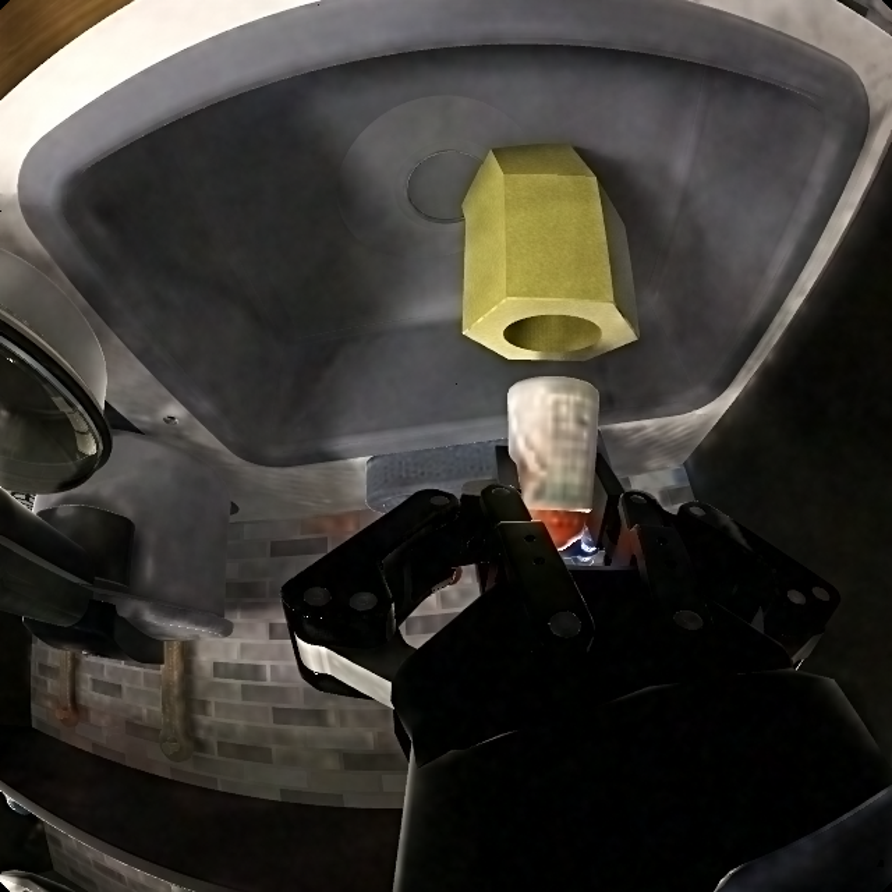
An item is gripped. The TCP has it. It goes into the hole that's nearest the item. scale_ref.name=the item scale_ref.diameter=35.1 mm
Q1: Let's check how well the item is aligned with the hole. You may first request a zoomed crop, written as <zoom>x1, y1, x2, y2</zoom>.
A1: <zoom>390, 210, 740, 560</zoom>
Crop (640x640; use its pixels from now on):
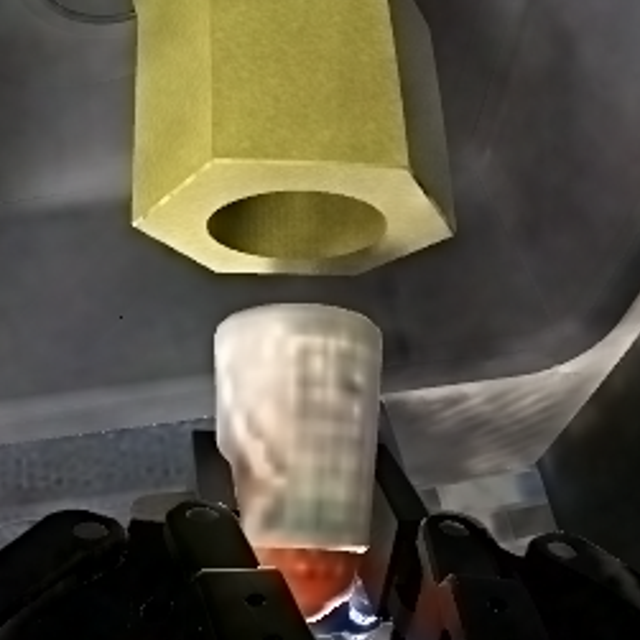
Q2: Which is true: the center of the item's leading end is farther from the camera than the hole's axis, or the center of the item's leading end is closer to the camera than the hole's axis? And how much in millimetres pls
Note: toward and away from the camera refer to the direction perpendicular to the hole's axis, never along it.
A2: 11.0 mm farther
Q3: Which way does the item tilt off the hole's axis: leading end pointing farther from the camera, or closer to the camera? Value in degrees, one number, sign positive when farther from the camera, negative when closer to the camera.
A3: +3.2
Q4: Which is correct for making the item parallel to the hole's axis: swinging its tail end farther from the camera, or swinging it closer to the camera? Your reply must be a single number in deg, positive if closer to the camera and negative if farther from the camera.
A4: -3.2
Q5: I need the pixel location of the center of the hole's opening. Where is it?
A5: (297, 228)
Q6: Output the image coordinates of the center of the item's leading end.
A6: (298, 327)
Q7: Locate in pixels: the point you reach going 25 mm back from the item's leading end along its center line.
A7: (296, 445)
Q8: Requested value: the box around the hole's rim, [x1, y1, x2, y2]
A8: [206, 190, 387, 259]
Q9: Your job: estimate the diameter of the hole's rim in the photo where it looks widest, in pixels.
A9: 180
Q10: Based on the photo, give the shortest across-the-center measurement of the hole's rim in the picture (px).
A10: 69
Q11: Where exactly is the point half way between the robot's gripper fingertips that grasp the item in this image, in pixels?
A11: (282, 480)
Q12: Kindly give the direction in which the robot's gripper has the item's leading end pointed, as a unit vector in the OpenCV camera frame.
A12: [0.07, -0.98, 0.17]
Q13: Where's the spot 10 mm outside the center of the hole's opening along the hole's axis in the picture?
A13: (298, 275)
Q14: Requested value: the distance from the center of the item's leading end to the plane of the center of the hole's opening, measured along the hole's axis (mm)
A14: 17.9
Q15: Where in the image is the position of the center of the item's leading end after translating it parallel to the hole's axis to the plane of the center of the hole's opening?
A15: (297, 247)
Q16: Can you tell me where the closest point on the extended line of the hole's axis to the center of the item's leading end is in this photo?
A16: (299, 313)
